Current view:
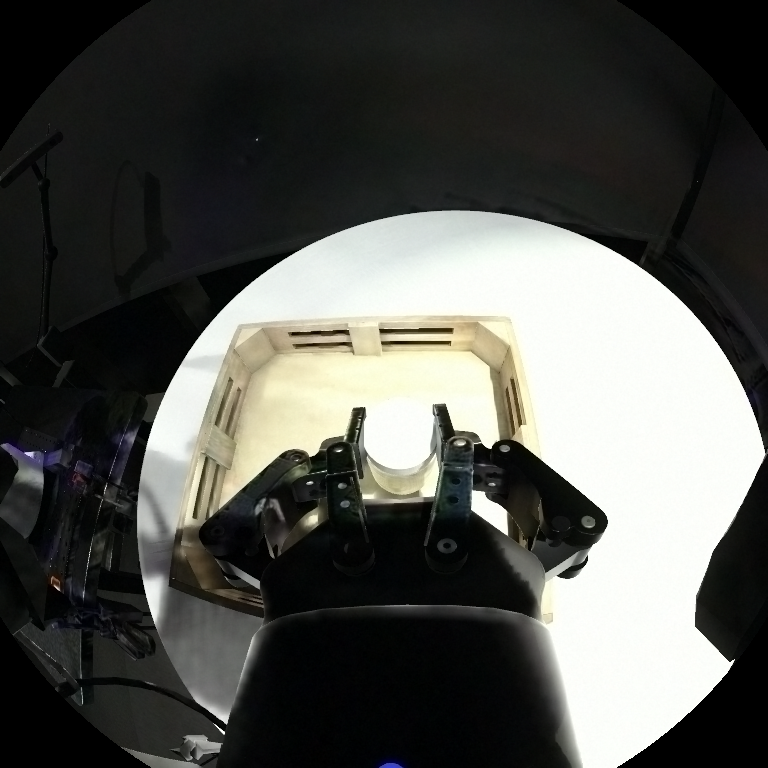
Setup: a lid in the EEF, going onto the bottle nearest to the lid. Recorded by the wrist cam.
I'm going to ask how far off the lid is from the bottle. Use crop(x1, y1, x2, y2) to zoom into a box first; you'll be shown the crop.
crop(300, 370, 530, 600)
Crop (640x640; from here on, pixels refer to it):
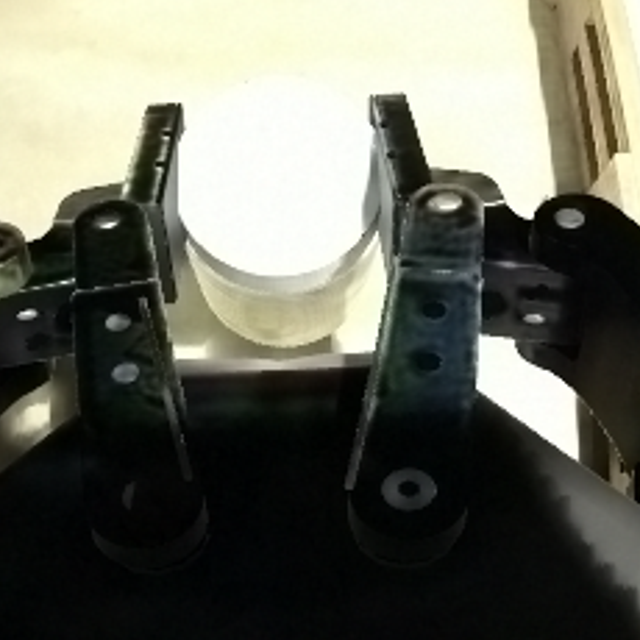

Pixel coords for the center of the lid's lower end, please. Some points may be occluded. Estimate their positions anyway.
(280, 193)

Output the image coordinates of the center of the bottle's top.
(277, 140)

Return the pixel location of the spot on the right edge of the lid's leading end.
(382, 183)

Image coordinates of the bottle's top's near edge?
(283, 213)

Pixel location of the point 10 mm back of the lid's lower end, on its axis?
(278, 174)

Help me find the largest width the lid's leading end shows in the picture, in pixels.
206 px

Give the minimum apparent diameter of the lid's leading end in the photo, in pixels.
190 px

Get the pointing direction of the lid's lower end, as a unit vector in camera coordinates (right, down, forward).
[0.08, 0.52, 0.85]

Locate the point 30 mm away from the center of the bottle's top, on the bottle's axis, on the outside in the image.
(271, 73)

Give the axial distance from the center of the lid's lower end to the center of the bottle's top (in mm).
19.1 mm

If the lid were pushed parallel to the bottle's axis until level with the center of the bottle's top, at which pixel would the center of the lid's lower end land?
(283, 227)

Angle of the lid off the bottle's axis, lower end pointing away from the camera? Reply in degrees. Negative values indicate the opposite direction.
+1

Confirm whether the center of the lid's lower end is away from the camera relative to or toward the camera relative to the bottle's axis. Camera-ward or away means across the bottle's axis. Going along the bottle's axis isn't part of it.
Toward

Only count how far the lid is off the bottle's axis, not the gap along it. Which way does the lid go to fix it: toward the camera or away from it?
Away from the camera, 20.8 mm.

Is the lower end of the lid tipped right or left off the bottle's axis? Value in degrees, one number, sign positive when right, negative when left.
0

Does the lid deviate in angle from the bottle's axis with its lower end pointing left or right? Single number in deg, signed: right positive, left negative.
0
